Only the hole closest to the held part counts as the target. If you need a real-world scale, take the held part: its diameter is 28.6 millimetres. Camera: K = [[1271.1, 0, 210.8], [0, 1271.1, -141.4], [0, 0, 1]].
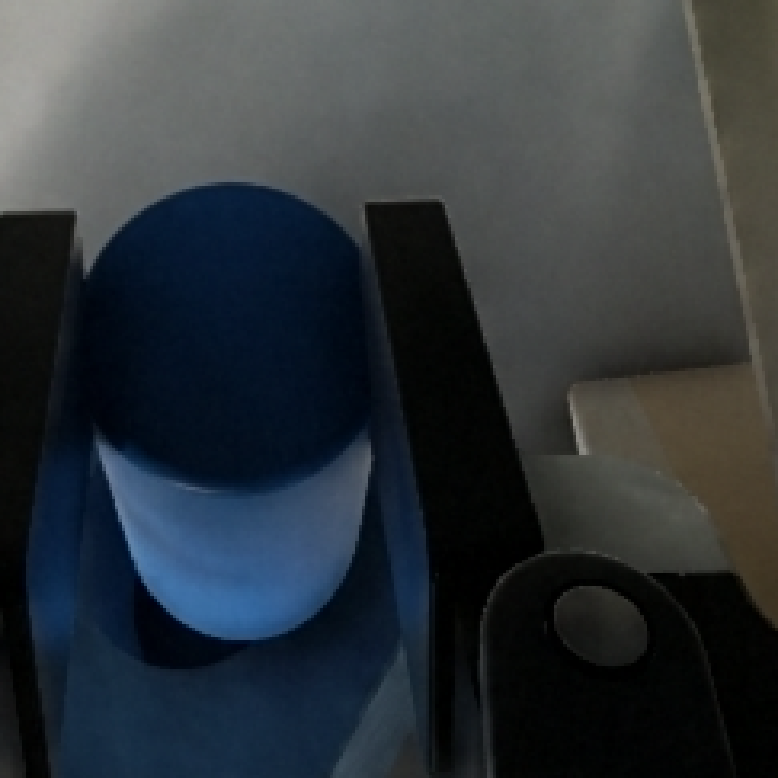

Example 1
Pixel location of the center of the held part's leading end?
(242, 508)
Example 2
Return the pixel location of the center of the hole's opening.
(185, 532)
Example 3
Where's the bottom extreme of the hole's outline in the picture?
(183, 669)
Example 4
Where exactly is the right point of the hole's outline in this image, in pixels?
(301, 527)
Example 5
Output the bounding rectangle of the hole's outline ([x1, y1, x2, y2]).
[72, 412, 300, 668]
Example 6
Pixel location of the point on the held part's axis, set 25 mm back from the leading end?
(237, 442)
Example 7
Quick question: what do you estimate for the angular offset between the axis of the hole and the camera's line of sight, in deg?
18.0°
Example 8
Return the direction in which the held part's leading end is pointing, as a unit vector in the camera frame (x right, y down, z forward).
[0.04, 0.67, 0.74]
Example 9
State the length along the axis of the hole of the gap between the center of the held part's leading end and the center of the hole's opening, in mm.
4 mm
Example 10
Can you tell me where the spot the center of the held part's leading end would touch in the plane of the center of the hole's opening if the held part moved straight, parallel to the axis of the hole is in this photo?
(247, 518)
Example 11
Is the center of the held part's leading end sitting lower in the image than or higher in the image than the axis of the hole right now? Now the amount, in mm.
higher, 1 mm
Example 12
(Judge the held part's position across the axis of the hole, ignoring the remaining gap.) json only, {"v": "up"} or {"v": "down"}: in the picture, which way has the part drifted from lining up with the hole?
{"v": "up"}
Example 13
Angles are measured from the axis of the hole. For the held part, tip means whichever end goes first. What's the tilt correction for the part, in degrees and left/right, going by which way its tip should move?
8.3° right
